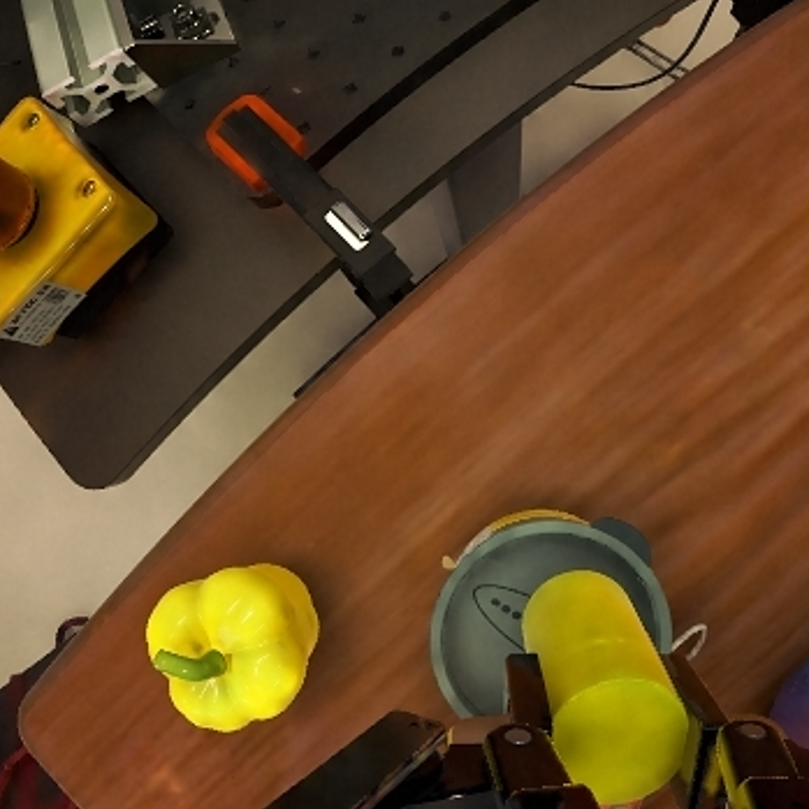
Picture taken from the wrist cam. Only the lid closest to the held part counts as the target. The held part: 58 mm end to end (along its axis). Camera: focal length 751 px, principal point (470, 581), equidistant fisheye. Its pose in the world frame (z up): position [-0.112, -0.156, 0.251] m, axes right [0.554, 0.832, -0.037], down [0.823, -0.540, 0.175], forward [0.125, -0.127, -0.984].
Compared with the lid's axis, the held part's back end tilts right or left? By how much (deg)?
right, 2°

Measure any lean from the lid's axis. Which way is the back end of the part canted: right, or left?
It's canted right.

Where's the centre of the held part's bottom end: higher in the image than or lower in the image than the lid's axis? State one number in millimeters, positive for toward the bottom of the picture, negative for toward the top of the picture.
-6.6

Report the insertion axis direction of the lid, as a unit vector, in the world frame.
[0.00, 0.00, -1.00]

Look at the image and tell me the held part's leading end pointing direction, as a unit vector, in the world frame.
[-0.18, 0.07, -0.98]

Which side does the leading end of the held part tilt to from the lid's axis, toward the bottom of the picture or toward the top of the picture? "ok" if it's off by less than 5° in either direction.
up

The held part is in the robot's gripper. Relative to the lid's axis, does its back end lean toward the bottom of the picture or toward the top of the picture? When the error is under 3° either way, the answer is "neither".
down

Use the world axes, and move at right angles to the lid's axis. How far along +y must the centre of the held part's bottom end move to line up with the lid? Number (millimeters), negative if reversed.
-9.0

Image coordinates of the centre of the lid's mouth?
(552, 643)

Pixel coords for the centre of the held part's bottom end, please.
(578, 622)

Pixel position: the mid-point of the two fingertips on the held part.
(593, 692)

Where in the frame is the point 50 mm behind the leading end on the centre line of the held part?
(610, 723)

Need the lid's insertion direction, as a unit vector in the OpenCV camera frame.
[0.04, -0.17, 0.98]

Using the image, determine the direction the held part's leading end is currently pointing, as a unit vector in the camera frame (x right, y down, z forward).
[0.00, -0.36, 0.93]

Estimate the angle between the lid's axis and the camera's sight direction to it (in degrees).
15°

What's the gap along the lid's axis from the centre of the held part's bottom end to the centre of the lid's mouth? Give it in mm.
3.5 mm

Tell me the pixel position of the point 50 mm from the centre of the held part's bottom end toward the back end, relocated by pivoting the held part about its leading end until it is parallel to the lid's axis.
(603, 680)

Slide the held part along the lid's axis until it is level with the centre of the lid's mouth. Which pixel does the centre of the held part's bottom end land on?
(576, 619)
